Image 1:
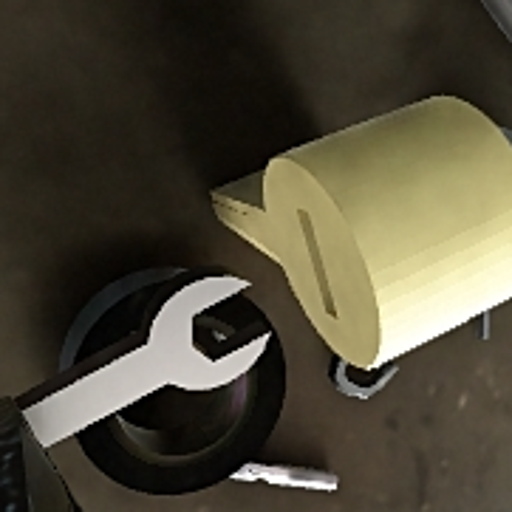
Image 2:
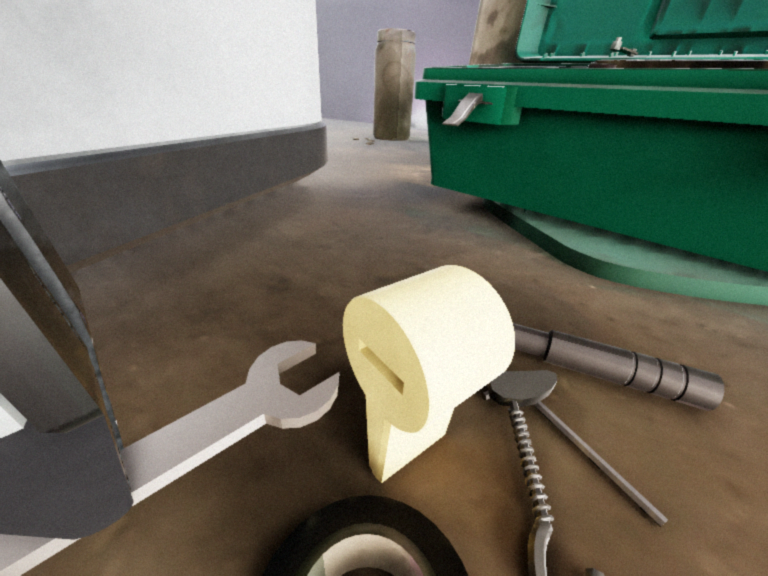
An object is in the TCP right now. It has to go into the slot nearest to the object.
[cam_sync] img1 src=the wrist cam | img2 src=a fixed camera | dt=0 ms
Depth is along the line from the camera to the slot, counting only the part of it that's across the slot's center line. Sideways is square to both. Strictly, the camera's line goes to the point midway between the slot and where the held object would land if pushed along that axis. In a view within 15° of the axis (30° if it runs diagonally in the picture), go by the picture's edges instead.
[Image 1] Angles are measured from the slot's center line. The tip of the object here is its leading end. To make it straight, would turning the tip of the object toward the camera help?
No

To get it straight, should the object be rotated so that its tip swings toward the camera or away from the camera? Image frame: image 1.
Away from the camera

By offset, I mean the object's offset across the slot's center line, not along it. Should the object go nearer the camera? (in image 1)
No

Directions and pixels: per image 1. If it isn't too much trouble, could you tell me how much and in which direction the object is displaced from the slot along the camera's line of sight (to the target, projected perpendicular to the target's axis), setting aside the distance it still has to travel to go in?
8 mm toward the camera

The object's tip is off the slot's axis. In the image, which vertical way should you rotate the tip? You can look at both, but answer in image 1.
Down

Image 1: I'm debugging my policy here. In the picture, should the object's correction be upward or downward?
Upward
